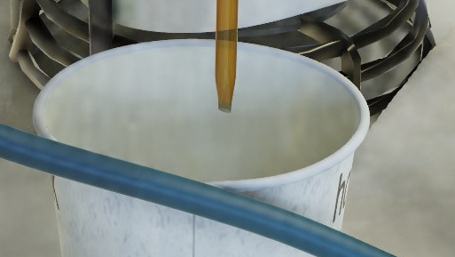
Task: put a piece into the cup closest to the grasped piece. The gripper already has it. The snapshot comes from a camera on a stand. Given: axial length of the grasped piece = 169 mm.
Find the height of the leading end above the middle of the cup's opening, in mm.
5.1 mm

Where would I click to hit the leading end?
[224, 110]

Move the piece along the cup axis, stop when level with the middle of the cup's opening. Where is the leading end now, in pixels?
[224, 128]

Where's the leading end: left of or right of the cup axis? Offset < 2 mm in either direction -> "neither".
Right

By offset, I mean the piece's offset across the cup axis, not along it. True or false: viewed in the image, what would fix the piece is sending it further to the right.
False

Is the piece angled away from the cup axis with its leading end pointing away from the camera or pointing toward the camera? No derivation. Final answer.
Away

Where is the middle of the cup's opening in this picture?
[201, 107]

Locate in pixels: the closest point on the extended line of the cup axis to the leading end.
[201, 90]

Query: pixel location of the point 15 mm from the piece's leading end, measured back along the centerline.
[225, 58]

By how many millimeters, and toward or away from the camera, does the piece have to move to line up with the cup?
11.6 mm away from the camera.

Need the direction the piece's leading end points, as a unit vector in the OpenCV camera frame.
[-0.02, 0.90, 0.43]

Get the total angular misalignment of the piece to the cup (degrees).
1.9°
